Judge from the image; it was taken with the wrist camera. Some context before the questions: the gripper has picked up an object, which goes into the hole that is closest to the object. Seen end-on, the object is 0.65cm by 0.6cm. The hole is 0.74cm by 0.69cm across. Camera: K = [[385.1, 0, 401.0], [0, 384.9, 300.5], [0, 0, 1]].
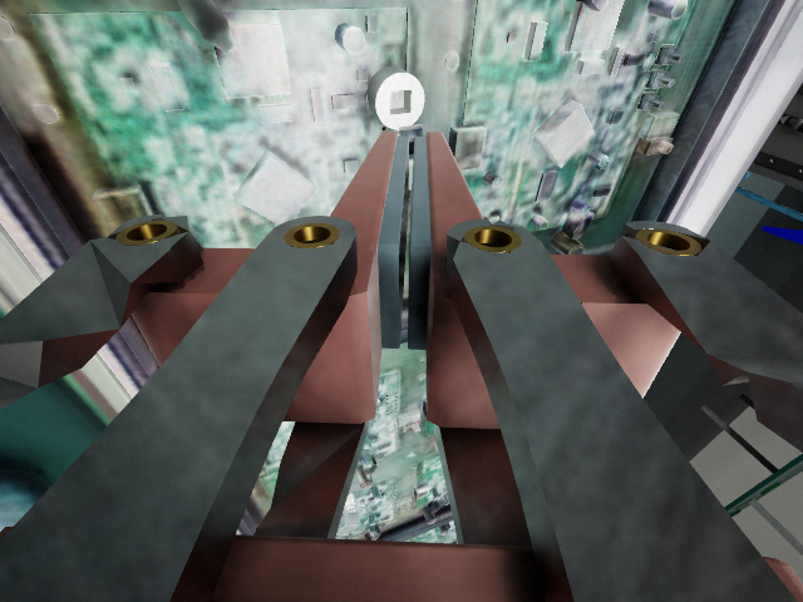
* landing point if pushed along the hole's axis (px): (382, 110)
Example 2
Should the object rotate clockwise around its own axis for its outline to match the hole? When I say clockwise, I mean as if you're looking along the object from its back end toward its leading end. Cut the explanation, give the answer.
yes
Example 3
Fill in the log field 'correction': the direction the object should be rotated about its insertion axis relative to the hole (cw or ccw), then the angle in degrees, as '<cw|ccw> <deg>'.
cw 8
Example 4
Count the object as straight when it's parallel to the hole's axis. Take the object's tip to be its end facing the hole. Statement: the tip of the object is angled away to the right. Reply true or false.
true
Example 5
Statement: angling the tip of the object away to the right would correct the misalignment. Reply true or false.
false
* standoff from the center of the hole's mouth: 24.8 mm
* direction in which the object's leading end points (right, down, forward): [0.04, -0.64, 0.77]
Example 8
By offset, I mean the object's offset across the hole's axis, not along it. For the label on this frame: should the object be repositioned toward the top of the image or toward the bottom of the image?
Top
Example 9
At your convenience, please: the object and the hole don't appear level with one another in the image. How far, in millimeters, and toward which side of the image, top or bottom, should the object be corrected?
Toward the top, 1.7 mm
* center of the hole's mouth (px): (400, 102)
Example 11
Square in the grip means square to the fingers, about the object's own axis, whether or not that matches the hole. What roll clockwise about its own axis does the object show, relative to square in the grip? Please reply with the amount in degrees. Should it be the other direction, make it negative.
-8
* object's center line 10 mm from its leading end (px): (411, 147)
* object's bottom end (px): (412, 135)
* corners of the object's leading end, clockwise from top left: (399, 126), (423, 123), (424, 143), (401, 146)
